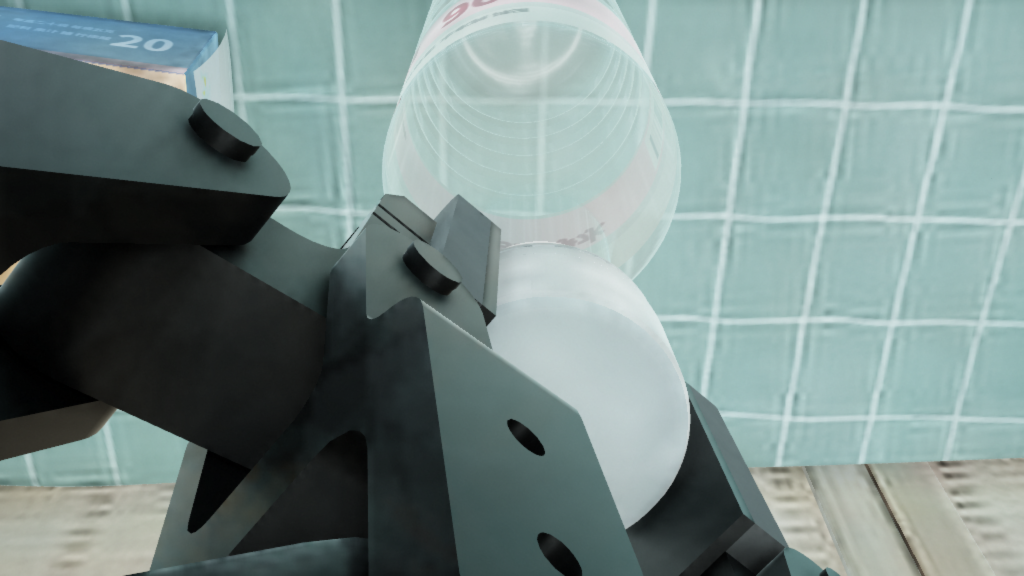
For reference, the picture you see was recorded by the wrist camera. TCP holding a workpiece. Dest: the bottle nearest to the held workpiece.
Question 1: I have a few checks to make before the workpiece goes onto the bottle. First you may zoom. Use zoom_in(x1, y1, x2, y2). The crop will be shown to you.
zoom_in(330, 20, 870, 560)
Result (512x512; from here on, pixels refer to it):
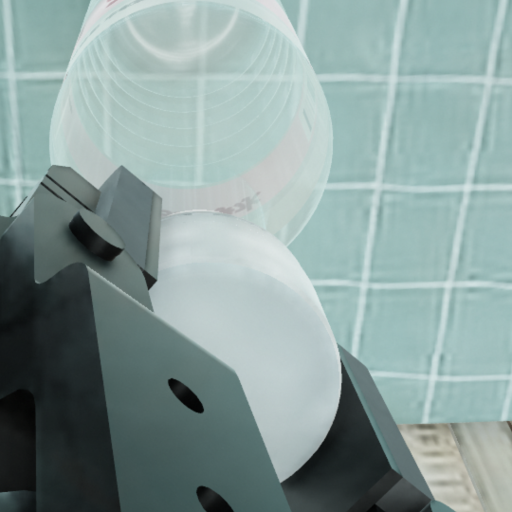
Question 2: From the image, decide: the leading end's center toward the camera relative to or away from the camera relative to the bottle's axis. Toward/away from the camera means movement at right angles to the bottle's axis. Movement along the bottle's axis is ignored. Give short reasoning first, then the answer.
Leading end at (199, 321), bottle at (198, 278)
Gap along the axis ≈ 31.3 mm
Pushed straight on, it lands at (194, 220)
Its miss has a component of 58.8 px toward the camera
Scale that way ≈ 5.28 px/mm
Offset = 58.8 / 5.28 = 11.1 mm
Answer: Toward
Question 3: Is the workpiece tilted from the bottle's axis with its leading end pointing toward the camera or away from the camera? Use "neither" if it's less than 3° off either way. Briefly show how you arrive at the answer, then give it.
Leading end at (199, 321)
10 mm back along its center line: (203, 350)
If it were straight, that would be at (202, 364)
The difference has a component of 12.4 px toward the camera
At about 6.68 px/mm, that's 12.4 / 6.68 = 1.9 mm
Its rear end leans asin(1.9 / 10) = 11° that way, so its leading end points away from the camera
Answer: Away
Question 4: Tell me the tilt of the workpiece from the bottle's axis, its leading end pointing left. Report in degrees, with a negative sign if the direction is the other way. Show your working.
Leading end at (199, 321)
10 mm back along its center line: (203, 350)
If it were straight, that would be at (202, 364)
The difference has a component of 1.5 px right
At about 8.05 px/mm, that's 1.5 / 8.05 = 0.2 mm
Its rear end leans asin(0.2 / 10) = 1° that way, so its leading end points left
Answer: 1
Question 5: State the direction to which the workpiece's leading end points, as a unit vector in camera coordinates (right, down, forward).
[-0.01, -0.30, 0.96]
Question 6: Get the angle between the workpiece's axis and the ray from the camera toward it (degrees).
22°
